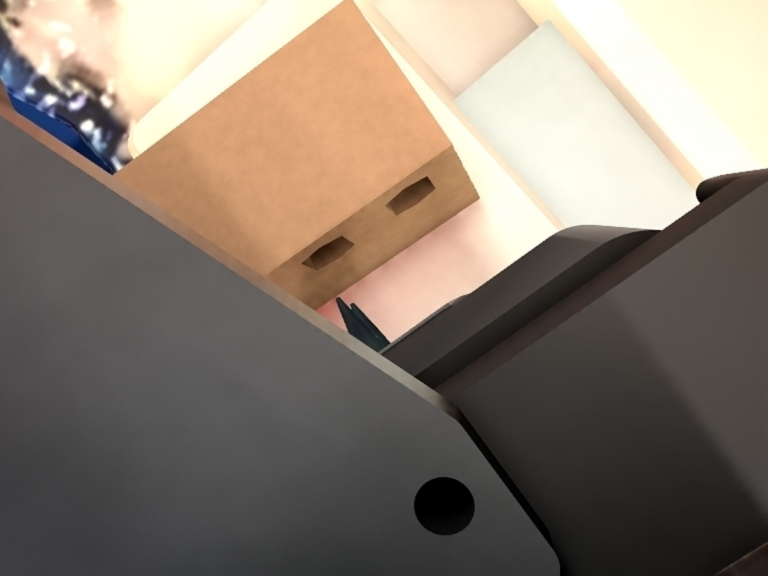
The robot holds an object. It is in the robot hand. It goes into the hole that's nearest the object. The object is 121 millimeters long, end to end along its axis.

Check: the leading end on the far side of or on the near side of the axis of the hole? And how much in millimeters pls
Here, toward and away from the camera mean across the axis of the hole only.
Near side, 2.9 mm
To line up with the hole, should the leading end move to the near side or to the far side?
Far side
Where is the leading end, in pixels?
(344, 300)
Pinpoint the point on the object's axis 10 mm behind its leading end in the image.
(368, 339)
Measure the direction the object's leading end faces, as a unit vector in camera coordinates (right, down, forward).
[-0.53, -0.82, 0.24]
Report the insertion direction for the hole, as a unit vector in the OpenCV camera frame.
[-0.51, -0.82, 0.25]
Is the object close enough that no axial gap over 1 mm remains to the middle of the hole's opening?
No
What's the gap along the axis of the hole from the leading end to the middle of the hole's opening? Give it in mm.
12.1 mm
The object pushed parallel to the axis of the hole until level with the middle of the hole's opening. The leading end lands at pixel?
(317, 255)
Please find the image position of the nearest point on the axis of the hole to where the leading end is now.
(355, 298)
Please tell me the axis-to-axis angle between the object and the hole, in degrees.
1°
